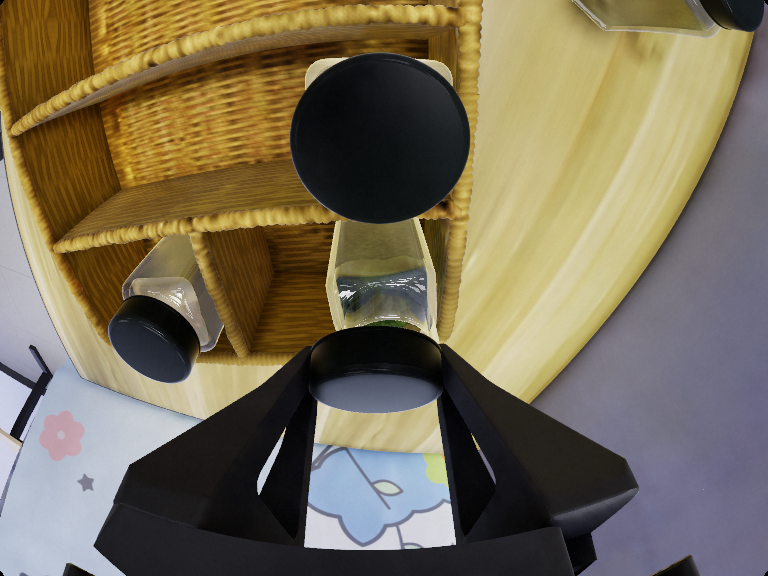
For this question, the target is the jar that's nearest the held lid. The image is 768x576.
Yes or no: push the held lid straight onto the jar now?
No. Tilt the held lid's rear end 14.6 deg closer to the camera, pivoting on its leading end. Move the held lid 3.9 mm right and 5.2 mm farther from the camera. Then push it straight on.
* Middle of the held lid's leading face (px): (376, 358)
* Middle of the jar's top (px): (387, 354)
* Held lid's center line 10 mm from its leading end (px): (376, 386)
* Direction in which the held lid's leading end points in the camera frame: [-0.02, -0.79, 0.61]
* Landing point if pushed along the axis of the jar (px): (375, 345)
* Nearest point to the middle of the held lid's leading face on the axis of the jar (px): (388, 367)
